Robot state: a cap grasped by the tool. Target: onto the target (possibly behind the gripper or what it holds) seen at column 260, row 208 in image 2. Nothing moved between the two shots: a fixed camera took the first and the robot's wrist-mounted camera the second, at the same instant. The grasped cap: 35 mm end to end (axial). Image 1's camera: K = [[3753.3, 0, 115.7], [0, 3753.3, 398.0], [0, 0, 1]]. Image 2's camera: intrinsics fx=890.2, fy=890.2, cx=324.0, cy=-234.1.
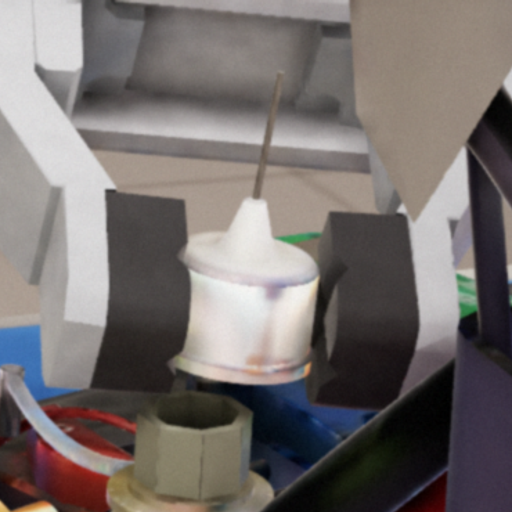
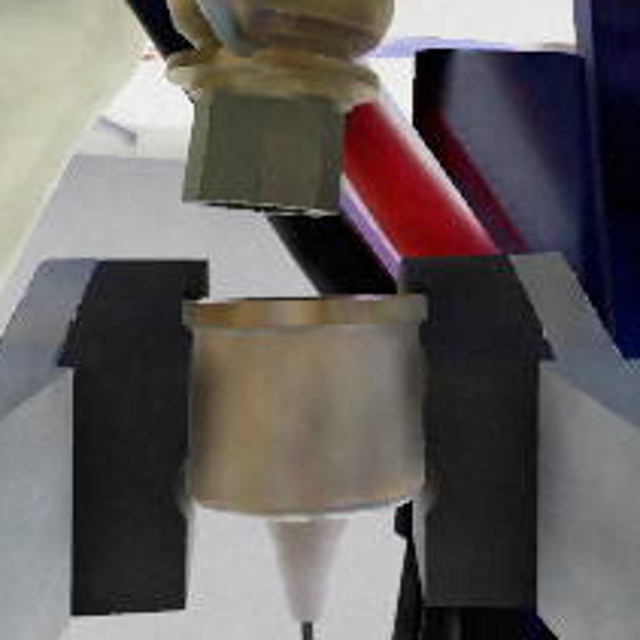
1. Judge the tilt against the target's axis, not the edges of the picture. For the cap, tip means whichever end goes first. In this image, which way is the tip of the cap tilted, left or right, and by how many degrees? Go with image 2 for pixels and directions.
Left, 5 degrees
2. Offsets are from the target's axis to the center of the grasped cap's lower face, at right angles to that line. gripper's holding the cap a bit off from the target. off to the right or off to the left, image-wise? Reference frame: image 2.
to the right
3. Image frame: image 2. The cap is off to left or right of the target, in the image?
Right
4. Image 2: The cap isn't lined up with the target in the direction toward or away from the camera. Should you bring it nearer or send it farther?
Farther
